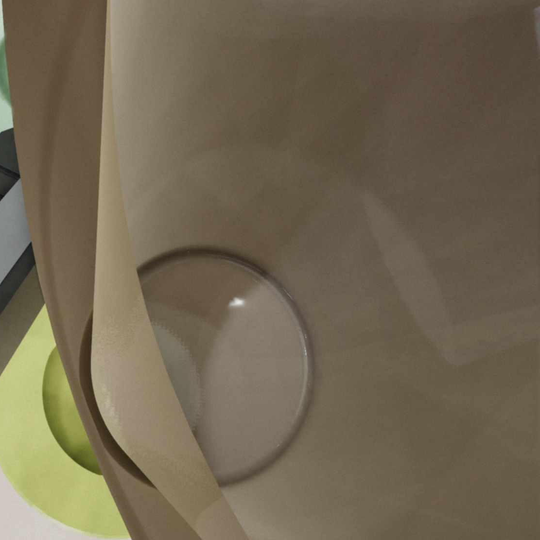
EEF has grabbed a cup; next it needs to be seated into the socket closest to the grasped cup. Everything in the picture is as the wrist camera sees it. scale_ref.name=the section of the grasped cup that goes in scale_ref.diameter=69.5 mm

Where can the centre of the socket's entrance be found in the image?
[135, 382]
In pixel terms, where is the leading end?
[206, 360]
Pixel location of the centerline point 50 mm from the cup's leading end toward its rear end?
[285, 326]
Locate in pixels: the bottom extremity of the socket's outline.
[128, 479]
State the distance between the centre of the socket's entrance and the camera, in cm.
23.2 cm
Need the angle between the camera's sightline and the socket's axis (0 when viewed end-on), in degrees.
14 degrees
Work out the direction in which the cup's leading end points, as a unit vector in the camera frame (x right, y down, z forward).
[-0.32, 0.34, 0.88]
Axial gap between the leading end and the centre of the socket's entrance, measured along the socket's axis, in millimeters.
Hard to tell when looking along the axis: roughly 92 to 116 mm. A side view would settle it.
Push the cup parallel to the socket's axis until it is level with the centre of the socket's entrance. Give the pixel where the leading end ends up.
[129, 393]
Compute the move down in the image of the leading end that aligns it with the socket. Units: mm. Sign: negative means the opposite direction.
-4.6
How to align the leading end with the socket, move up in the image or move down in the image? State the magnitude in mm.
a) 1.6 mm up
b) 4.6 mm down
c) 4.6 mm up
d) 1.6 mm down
c
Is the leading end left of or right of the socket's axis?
left
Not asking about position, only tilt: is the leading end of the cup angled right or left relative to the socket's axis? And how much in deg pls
right, 4 degrees
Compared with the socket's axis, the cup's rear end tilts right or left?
left
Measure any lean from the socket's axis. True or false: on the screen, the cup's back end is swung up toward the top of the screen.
False
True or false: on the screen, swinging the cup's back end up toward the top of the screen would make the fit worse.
False
